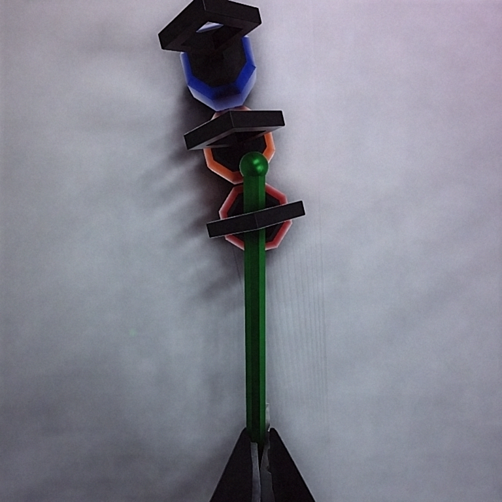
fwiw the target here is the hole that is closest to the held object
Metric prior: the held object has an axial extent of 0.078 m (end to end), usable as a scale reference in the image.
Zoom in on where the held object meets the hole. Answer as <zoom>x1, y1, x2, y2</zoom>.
<zoom>120, 20, 370, 270</zoom>
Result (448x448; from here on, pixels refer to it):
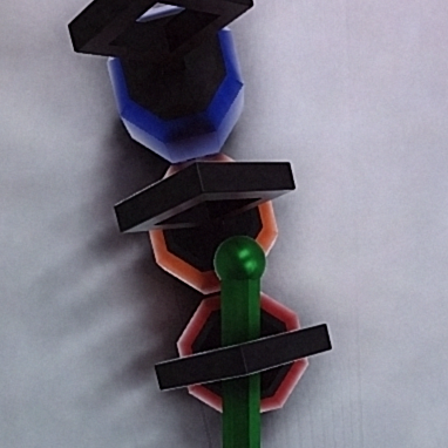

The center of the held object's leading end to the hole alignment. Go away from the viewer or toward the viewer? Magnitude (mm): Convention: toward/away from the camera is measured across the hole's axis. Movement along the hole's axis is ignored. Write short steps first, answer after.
Leading end at [239, 235], hole at [207, 211]
Gap along the axis ≈ 3.6 mm
Pushed straight in, it lands at [231, 200]
Its miss has a component of 4.9 px toward the viewer
Scale that way ≈ 1.81 px/mm
Offset = 4.9 / 1.81 = 2.7 mm
Answer: Away, 2.7 mm

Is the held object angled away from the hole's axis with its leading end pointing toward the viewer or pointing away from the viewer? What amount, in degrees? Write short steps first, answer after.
If it were straight, the held object would be seen about 82° from end-on
It's seen about 87° from end-on
Its rear end leans 87 - 82 = 5° away from the viewer, so its leading end points toward the viewer
Answer: Toward, 5°

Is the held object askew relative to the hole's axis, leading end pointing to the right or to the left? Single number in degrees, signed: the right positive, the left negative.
13

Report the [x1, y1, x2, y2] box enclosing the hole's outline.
[153, 197, 262, 224]

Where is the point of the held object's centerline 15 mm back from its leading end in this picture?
[241, 381]

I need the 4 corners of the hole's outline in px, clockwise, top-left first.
[153, 224], [204, 200], [262, 197], [210, 220]

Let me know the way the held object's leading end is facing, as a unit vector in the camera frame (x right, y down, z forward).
[-0.01, -0.98, -0.19]

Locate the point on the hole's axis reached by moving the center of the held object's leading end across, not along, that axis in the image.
[216, 245]

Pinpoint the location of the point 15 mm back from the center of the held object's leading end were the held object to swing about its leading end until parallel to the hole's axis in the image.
[273, 378]
